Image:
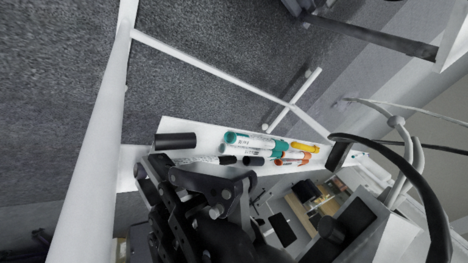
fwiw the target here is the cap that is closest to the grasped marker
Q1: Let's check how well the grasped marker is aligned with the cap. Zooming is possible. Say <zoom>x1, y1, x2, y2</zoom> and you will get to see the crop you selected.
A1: <zoom>190, 110, 290, 210</zoom>
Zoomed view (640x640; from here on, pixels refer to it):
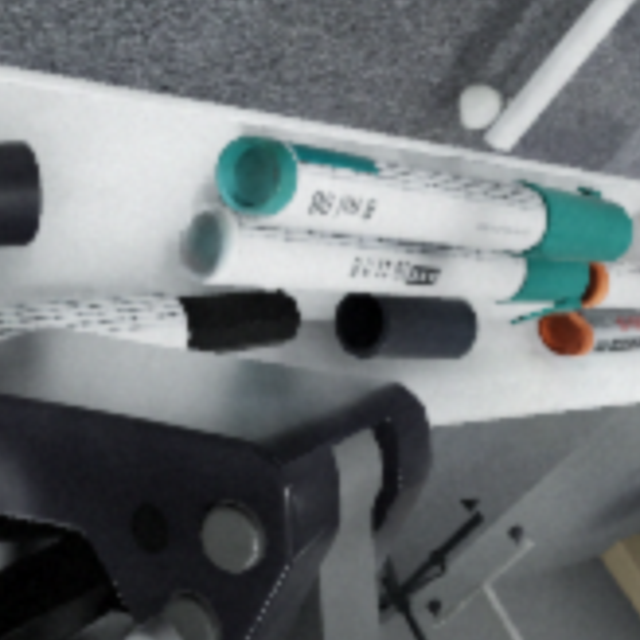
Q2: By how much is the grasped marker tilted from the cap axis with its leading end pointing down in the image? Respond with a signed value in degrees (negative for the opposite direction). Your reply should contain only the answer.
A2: -7
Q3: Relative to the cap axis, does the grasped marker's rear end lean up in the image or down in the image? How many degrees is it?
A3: down, 7°
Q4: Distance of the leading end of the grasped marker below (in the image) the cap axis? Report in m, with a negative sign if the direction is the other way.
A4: 0.0005
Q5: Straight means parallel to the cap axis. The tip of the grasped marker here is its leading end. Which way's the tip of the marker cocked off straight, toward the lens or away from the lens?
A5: Away
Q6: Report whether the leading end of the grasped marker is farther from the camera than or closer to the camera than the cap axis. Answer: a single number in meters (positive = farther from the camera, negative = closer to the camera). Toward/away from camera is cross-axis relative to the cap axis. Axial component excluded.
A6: 0.0050
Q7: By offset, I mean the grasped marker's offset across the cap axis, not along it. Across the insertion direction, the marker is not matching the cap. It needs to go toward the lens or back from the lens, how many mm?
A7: Toward the lens, 5.0 mm.
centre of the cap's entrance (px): (362, 320)
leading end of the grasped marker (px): (280, 316)
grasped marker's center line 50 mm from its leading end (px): (119, 334)
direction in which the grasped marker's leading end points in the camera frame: [0.68, 0.07, 0.73]
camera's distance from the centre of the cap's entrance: 25.3 cm
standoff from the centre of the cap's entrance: 0.0255 m
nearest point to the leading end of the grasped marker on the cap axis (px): (294, 316)
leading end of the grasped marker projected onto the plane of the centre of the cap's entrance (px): (348, 321)
